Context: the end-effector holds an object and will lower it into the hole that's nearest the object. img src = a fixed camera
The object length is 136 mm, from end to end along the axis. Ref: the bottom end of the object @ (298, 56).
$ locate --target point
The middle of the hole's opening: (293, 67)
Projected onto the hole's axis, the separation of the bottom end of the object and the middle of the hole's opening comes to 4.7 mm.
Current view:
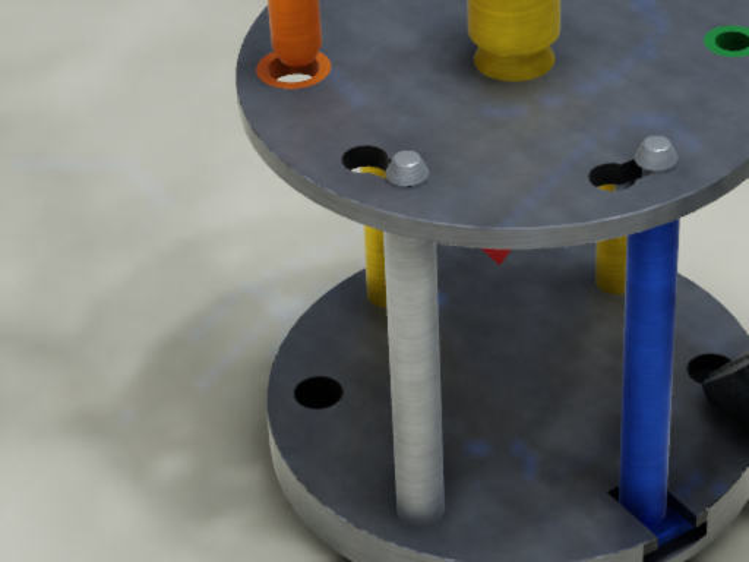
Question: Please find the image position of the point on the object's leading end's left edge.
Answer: (277, 58)

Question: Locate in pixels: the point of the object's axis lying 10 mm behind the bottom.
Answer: (295, 21)

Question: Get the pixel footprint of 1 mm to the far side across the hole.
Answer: 2.3

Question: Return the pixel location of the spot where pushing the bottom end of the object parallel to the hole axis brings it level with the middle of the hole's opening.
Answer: (299, 73)

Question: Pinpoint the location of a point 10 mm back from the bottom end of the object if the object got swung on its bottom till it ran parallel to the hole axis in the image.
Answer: (295, 21)

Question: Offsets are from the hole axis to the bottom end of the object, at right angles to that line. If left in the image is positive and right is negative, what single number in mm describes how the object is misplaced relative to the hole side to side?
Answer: -1.2 mm

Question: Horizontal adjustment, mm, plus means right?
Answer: -1.2 mm

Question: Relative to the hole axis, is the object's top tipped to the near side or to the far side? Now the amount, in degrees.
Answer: Near side, 0.4°

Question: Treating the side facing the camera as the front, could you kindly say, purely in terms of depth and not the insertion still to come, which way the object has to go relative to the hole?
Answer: Toward the back

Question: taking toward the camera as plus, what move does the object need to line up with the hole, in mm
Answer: -2.6 mm
